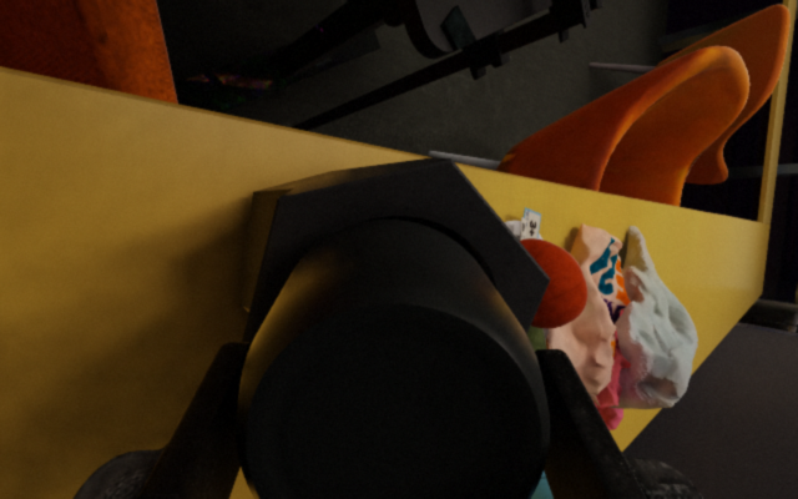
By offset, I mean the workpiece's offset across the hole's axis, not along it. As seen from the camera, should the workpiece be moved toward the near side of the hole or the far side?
far

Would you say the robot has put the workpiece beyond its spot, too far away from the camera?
No

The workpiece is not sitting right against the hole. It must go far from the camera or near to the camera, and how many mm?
Far from the camera, by 0.9 mm.

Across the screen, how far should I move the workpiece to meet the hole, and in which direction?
3.9 mm to the right

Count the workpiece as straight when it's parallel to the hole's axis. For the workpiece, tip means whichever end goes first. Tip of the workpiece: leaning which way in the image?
Right

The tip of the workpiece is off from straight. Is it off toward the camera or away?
away

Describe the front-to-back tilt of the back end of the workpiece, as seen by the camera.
Leaning toward the camera

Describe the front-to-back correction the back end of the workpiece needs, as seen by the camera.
Leaning away from the camera
